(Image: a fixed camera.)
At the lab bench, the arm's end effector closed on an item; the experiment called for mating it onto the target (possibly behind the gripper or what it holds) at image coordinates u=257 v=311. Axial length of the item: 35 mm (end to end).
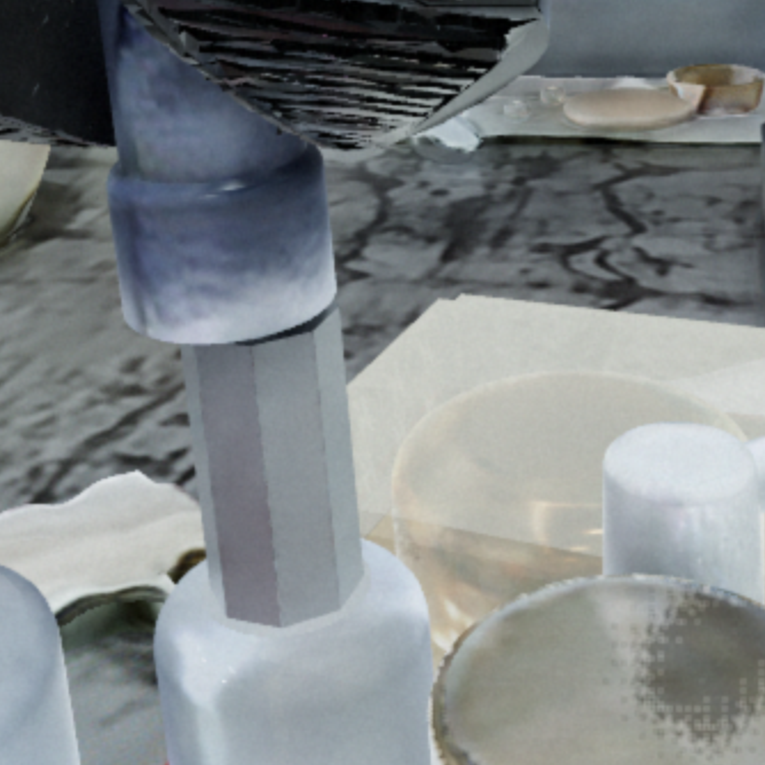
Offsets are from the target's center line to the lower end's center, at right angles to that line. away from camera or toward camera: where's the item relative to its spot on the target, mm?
toward camera, 2.0 mm
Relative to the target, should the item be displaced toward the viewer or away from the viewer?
Away from the viewer
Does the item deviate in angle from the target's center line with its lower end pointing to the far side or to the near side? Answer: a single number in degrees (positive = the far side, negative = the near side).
1
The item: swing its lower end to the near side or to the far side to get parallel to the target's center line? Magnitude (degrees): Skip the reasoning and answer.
Near side, 1°
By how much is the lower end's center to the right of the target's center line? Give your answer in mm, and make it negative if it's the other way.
-2.5
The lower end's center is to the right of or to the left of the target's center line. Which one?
Left
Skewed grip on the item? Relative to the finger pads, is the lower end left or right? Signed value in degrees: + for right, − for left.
0
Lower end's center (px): (230, 297)
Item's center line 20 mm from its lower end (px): (207, 103)
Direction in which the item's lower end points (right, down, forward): [0.08, 0.96, 0.26]
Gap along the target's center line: 2.6 mm
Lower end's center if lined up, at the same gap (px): (254, 287)
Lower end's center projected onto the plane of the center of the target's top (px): (233, 322)
